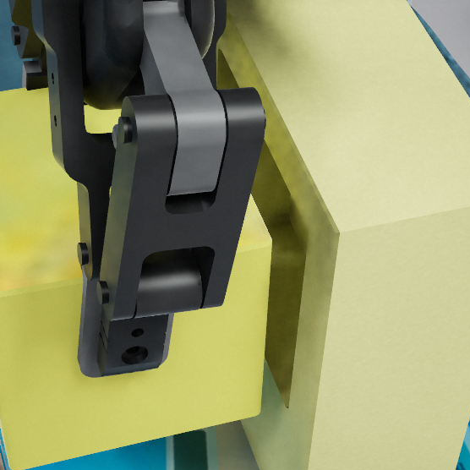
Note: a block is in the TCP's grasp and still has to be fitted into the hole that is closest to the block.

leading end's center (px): [229, 237]
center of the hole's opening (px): [253, 230]
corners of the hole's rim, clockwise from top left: [218, 44], [308, 231], [288, 414], [211, 230]
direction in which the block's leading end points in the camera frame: [0.95, -0.21, 0.23]
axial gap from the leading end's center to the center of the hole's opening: 7.1 mm
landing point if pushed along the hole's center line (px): [253, 232]
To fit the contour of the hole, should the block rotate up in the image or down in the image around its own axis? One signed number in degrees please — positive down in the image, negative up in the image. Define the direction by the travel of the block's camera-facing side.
1
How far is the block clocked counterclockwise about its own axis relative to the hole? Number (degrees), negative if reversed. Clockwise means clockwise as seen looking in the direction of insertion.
1
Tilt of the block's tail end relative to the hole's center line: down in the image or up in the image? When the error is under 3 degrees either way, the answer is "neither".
neither
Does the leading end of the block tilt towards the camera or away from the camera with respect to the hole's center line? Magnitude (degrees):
1 degree towards
